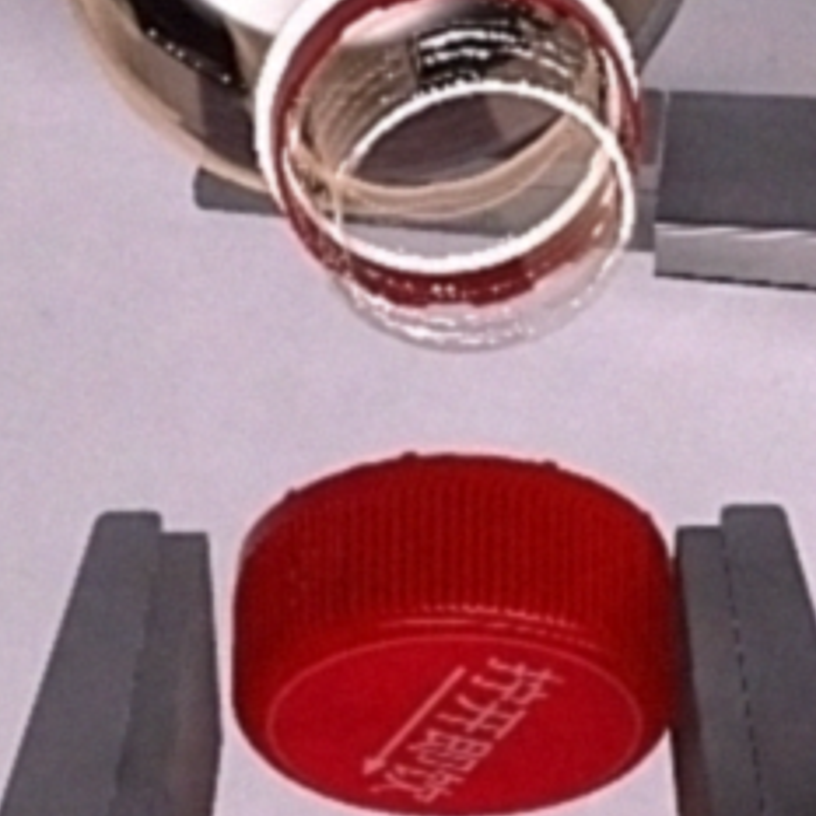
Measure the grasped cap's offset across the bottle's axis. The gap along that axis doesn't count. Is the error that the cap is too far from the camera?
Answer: Yes
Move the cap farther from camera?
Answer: No
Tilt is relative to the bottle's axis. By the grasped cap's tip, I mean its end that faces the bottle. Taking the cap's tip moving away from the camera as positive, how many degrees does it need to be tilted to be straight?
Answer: 19°
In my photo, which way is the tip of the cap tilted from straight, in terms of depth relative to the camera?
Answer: Toward the camera
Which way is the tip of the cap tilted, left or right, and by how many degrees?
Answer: Right, 13 degrees
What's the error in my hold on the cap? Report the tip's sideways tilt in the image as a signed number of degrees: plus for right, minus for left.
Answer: 13°
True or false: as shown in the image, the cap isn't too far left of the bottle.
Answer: False
